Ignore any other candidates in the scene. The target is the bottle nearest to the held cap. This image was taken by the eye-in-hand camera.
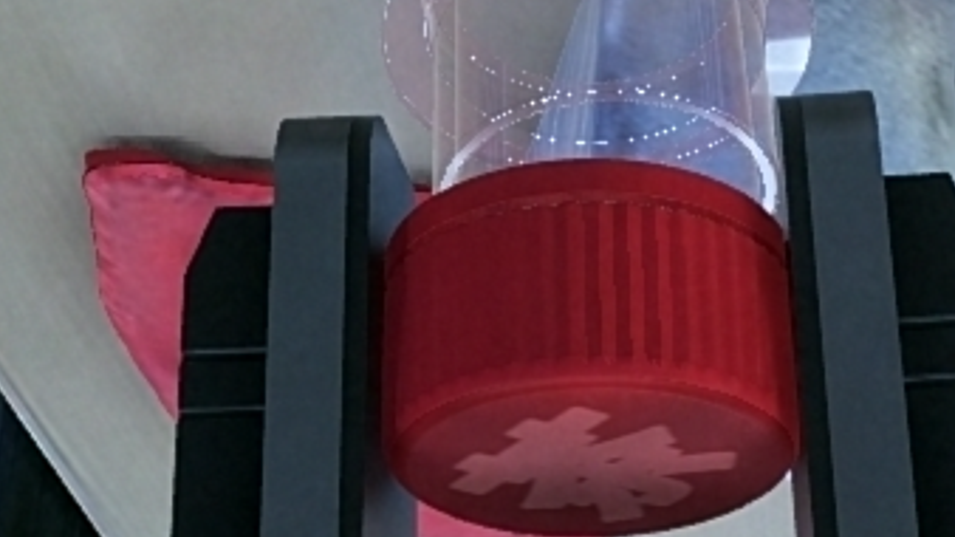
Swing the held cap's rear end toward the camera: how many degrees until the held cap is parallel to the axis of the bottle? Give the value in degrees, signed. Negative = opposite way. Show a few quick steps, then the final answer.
Leading end at [588, 265]
10 mm back along its center line: [590, 389]
If it were straight, that would be at [593, 382]
The difference has a component of 7.7 px away from the camera
At about 7.5 px/mm, that's 7.7 / 7.5 = 1.0 mm
Its rear end leans asin(1.0 / 10) = 6° that way, so its leading end points toward the camera
So: 6
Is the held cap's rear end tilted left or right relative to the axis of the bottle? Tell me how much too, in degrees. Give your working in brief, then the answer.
Leading end at [588, 265]
10 mm back along its center line: [590, 389]
If it were straight, that would be at [593, 382]
The difference has a component of 3.2 px left
At about 14.31 px/mm, that's 3.2 / 14.31 = 0.2 mm
Its rear end leans asin(0.2 / 10) = 1° that way, so its leading end points right
So: Left, 1°
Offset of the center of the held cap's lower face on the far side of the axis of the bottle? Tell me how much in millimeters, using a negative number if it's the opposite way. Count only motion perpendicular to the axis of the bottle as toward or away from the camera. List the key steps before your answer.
Leading end at [588, 265], bottle at [608, 202]
Gap along the axis ≈ 2.3 mm
Pushed straight on, it lands at [587, 239]
Its miss has a component of 35.4 px away from the camera
Scale that way ≈ 8.25 px/mm
Offset = 35.4 / 8.25 = 4.3 mm
So: 4.3
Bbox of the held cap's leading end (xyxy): [385, 155, 790, 355]
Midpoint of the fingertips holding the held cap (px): [586, 233]
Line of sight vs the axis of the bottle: 53°
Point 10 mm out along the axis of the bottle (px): [613, 319]
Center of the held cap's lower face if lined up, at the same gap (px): [609, 229]
